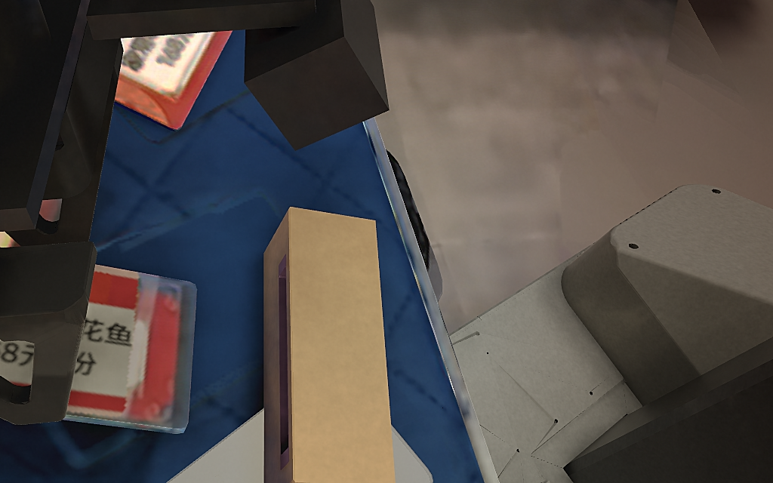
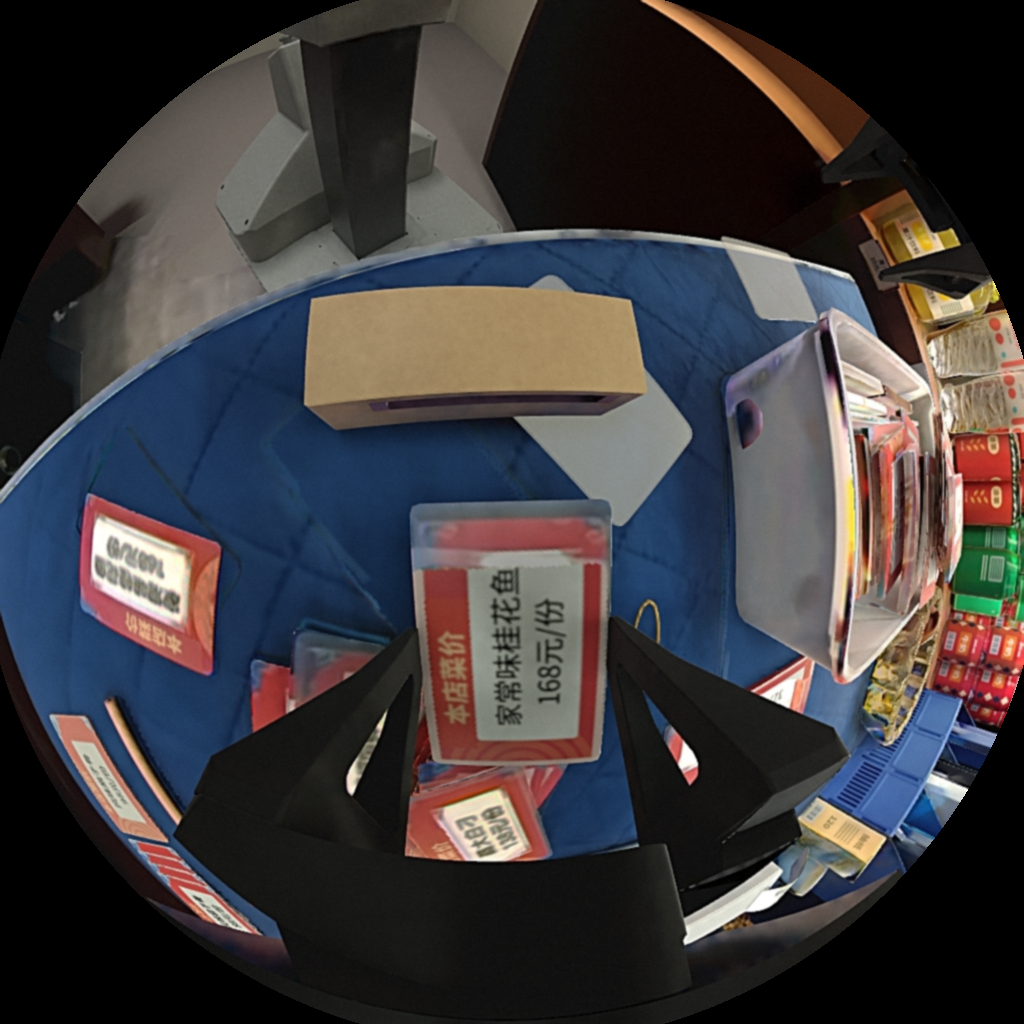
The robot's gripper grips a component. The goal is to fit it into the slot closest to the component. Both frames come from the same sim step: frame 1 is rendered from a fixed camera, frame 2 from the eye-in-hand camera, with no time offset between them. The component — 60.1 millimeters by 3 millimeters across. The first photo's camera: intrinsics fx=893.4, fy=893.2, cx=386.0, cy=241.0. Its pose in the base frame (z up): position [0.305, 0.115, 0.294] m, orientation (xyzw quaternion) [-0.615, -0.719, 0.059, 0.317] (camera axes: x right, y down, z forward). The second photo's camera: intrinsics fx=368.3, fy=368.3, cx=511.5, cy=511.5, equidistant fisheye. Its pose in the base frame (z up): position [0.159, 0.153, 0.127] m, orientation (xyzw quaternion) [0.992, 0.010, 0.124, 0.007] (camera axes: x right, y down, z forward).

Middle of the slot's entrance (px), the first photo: [283, 356]
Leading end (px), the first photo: [192, 353]
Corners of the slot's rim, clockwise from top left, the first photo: [285, 265], [288, 447], [280, 455], [279, 276]
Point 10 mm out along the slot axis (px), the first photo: [254, 353]
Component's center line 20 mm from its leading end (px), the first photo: [129, 344]
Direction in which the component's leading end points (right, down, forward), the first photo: [0.92, 0.20, 0.33]
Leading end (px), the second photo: [509, 501]
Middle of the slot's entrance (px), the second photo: [500, 399]
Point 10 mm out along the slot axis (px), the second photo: [503, 432]
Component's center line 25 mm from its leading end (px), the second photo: [511, 584]
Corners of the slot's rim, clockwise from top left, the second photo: [385, 402], [607, 395], [596, 402], [388, 409]
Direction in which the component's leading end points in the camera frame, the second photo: [-0.02, -1.00, -0.03]
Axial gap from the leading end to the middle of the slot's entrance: 30 mm
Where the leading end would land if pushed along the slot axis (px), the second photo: [501, 402]
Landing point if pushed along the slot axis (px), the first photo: [280, 362]
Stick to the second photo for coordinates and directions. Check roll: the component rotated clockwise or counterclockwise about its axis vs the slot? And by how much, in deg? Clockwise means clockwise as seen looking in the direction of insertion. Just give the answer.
13° counterclockwise
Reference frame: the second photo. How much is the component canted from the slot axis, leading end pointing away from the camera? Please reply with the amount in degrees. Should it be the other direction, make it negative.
1
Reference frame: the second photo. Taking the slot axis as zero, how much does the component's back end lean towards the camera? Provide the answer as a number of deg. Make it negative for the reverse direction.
1
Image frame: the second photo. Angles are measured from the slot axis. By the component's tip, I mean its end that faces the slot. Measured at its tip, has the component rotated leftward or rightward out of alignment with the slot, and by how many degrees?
Rightward, 4°
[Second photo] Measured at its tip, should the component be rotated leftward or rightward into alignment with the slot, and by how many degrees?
Leftward, 4°
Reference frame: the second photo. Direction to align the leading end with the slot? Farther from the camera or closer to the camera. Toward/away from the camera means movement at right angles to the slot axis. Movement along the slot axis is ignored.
Closer
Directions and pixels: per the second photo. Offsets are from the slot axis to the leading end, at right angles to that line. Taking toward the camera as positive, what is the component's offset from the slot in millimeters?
-3 mm
